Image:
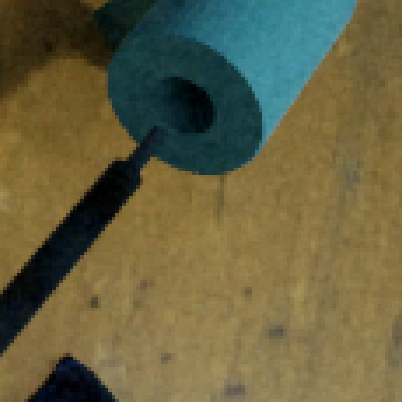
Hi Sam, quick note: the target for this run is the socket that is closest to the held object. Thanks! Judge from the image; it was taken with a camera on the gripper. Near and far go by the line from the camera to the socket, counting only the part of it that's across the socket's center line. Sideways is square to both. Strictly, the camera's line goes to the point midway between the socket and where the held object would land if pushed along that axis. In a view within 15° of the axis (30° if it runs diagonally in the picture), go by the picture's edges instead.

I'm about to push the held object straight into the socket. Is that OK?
Yes. It's lined up and straight, so slide it straight in.

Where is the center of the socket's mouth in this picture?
[183, 105]

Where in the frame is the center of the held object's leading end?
[159, 133]

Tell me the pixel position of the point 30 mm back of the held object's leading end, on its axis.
[43, 277]

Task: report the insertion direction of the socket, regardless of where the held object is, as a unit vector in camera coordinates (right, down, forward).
[0.51, -0.59, 0.63]

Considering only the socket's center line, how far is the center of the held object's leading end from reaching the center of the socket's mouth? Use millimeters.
6 mm

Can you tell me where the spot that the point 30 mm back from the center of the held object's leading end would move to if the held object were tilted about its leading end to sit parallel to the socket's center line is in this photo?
[47, 279]

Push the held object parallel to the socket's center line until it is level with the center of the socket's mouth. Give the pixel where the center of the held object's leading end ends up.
[181, 105]
